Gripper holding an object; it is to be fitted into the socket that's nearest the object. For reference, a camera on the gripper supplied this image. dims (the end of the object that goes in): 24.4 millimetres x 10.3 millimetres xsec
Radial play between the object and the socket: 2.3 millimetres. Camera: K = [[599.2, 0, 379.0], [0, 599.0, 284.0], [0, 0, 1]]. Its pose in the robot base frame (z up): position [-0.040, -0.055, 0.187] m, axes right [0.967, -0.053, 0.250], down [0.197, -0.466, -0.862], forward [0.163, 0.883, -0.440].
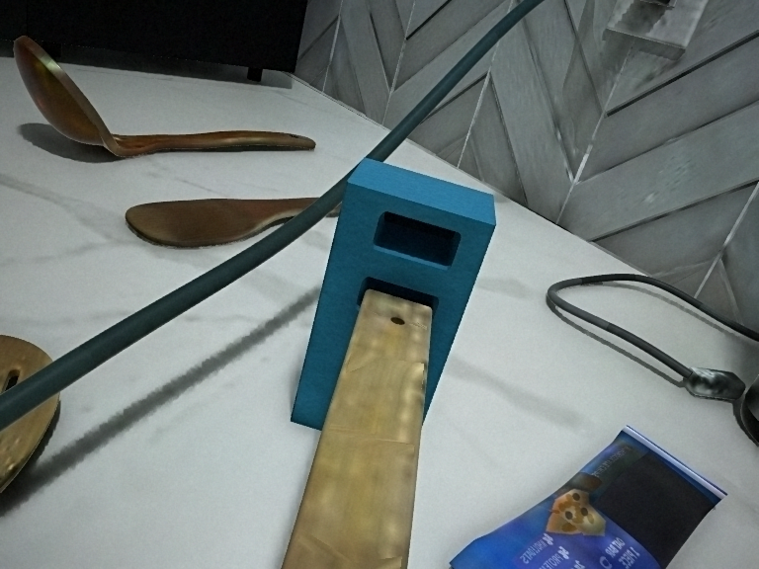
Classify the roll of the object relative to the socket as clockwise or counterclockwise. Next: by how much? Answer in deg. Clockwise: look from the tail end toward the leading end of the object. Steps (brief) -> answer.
Across its leading end, its midline runs from [363, 298] to [428, 317]
Matched to the socket, that would run from [363, 298] to [428, 317]
So it's rolled about 0°
=> 0°
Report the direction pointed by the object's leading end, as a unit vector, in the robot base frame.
[0.19, 0.98, -0.03]
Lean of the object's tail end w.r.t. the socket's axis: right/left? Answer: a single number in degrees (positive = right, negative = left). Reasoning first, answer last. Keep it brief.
Leading end at [396, 308]
50 mm back along its center line: [379, 385]
If it were straight, that would be at [375, 389]
The difference has a component of 2.9 px right
At about 3.6 px/mm, that's 2.9 / 3.6 = 0.8 mm
Its tail end leans asin(0.8 / 50) = 1° that way, so its leading end points left
=> 1
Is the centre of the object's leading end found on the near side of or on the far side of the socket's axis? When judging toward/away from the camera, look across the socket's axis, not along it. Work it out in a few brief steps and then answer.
Leading end at [396, 308], socket at [396, 304]
Gap along the axis ≈ 7.3 mm
Pushed straight in, it lands at [398, 298]
Its miss has a component of 5.4 px to the near side
Scale that way ≈ 2.43 px/mm
Offset = 5.4 / 2.43 = 2.2 mm
=> Near side
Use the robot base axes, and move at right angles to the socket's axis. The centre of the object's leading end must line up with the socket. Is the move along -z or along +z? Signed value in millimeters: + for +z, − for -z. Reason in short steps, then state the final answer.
Move right ≈ -0.2 mm, along [0.98, -0.20, 0.04]
Move to the far side ≈ 2.2 mm, along [0.04, -0.01, -1.00]
z: -0.2 × 0.04 + 2.2 × -1.0 = -2.2 mm
=> -2.2
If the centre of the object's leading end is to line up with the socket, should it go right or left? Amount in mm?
Left, 0.2 mm
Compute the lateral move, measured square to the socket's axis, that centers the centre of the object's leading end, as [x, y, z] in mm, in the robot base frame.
[-0.1, 0.0, -2.2]
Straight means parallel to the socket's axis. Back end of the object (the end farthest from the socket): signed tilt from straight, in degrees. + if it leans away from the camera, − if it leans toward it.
-2°
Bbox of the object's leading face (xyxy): [360, 286, 432, 329]
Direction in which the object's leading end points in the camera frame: [0.12, -0.40, 0.91]
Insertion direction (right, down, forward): [0.14, -0.42, 0.90]
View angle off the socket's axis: 27°
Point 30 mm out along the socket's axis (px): [385, 345]
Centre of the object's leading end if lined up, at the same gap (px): [394, 313]
